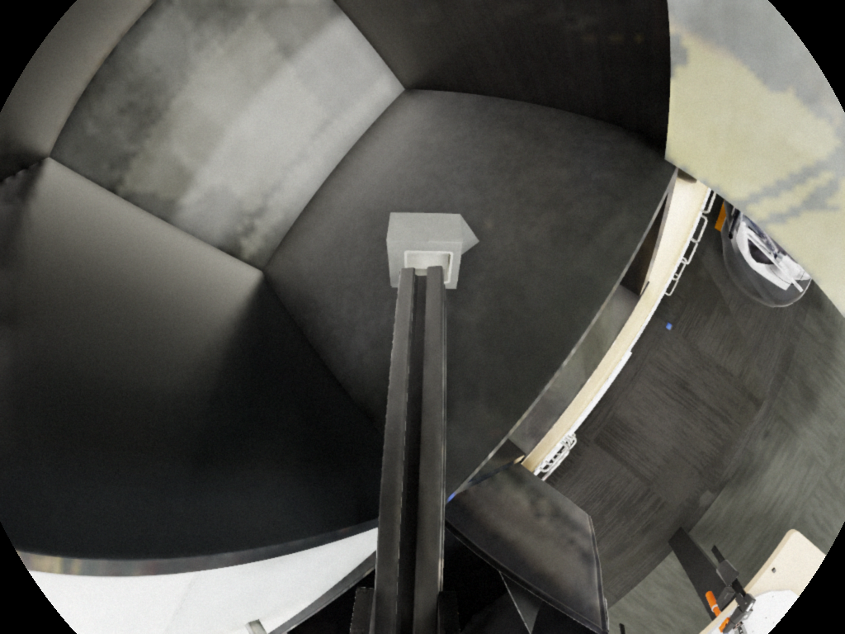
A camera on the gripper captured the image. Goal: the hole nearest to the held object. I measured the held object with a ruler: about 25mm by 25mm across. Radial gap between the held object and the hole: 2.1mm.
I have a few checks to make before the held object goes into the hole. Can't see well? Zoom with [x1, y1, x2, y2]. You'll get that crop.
[290, 140, 570, 420]
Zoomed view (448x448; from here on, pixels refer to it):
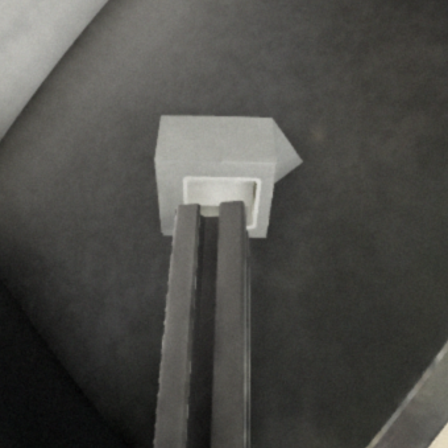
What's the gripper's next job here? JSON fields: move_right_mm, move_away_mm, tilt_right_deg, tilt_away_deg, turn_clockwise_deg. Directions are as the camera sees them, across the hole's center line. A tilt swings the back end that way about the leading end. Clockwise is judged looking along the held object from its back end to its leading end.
{"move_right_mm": 2.8, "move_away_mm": 17.6, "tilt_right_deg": 1, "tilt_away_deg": 0, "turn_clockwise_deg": 8}
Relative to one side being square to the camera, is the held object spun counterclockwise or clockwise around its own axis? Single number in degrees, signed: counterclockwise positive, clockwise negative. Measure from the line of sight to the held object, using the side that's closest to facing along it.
9
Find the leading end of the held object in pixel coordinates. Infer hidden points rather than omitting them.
(214, 225)
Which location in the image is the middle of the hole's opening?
(221, 204)
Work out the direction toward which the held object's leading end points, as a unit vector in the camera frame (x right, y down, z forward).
[0.03, -0.82, 0.57]
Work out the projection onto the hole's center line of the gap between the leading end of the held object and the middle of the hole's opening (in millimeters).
27.4 mm
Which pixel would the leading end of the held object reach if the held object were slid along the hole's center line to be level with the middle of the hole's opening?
(215, 174)
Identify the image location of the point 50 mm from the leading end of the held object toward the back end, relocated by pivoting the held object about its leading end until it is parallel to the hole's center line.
(211, 344)
